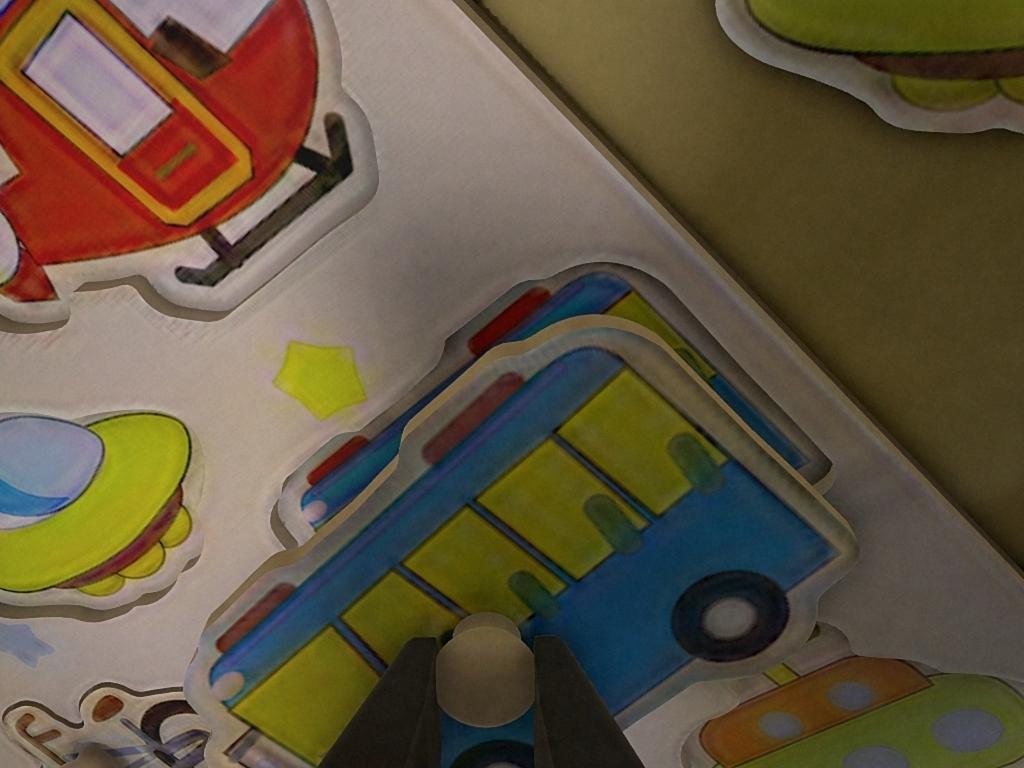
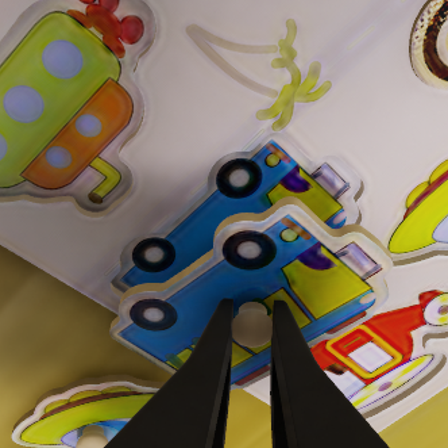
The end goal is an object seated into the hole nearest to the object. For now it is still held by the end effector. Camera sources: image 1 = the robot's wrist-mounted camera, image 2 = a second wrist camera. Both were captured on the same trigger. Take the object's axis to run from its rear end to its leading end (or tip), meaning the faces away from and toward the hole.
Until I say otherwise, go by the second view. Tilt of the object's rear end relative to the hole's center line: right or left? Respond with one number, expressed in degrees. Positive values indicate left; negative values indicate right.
11
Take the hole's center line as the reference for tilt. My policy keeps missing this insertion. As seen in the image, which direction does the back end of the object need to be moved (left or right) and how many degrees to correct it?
Right, 11 degrees
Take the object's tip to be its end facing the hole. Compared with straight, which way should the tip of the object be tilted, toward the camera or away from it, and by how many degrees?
Away from the camera, 4°
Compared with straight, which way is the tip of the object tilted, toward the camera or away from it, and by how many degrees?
Toward the camera, 4°
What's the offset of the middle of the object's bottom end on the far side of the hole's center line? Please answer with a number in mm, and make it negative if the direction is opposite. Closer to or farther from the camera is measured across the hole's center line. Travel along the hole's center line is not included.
3
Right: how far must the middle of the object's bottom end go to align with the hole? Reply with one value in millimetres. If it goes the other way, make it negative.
2
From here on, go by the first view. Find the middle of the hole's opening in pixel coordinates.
(513, 518)
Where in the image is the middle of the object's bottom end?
(491, 628)
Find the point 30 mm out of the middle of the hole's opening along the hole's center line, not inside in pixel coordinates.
(470, 686)
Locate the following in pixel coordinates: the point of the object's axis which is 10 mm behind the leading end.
(490, 688)
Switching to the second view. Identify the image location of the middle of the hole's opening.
(242, 244)
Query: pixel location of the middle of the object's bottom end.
(251, 300)
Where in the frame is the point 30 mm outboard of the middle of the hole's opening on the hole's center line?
(260, 306)
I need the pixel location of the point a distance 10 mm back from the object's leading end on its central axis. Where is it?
(250, 326)
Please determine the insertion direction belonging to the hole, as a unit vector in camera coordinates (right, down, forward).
[-0.13, -0.56, 0.82]
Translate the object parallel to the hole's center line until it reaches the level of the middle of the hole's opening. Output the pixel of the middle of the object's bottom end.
(238, 252)
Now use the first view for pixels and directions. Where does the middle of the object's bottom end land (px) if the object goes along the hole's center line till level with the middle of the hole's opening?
(522, 503)
